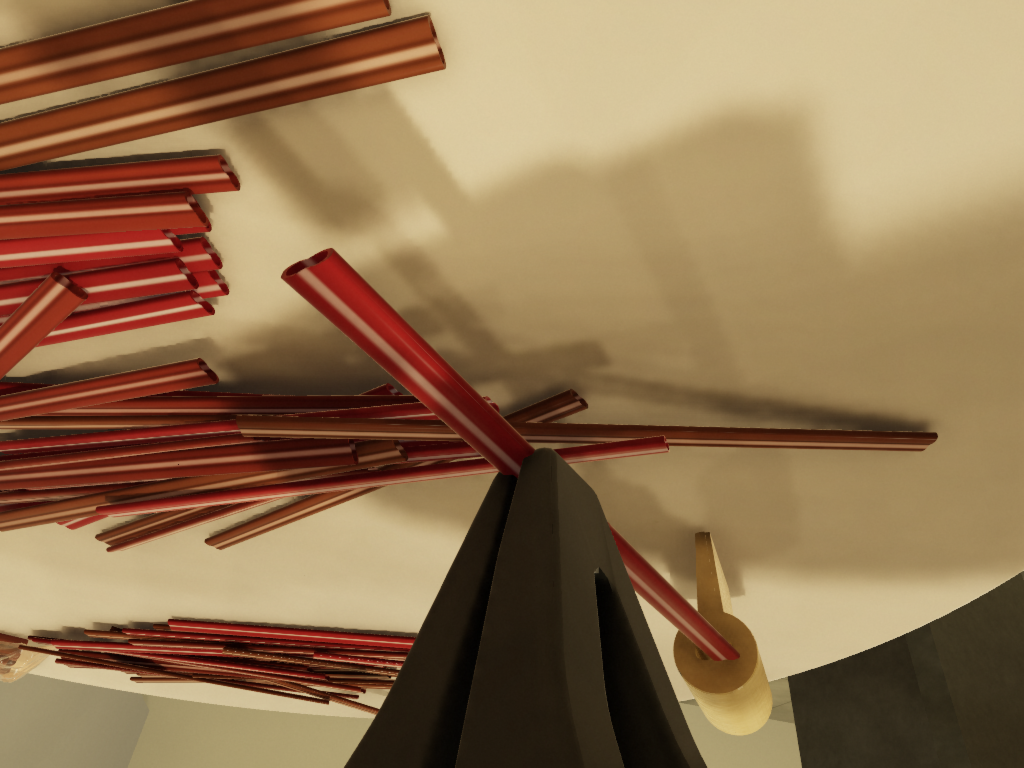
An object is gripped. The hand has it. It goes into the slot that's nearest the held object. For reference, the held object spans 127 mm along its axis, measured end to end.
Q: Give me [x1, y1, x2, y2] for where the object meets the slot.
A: [640, 560, 770, 690]
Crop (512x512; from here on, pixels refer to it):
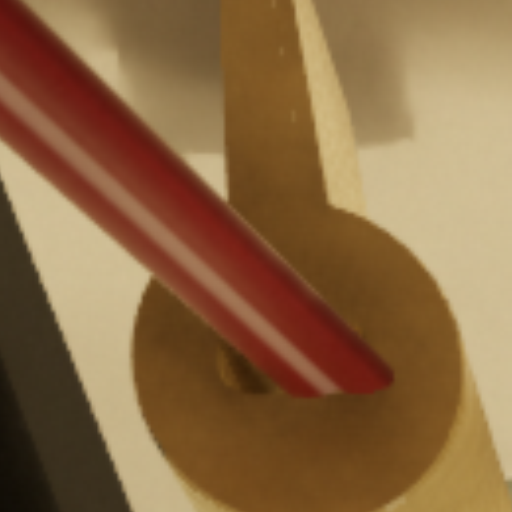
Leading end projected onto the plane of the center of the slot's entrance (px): (347, 403)
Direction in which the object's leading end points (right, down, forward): [0.50, 0.54, 0.68]

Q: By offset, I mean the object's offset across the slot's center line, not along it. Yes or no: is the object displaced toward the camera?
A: Yes
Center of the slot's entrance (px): (293, 356)
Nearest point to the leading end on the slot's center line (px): (281, 330)
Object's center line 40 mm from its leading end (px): (77, 135)
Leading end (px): (337, 378)
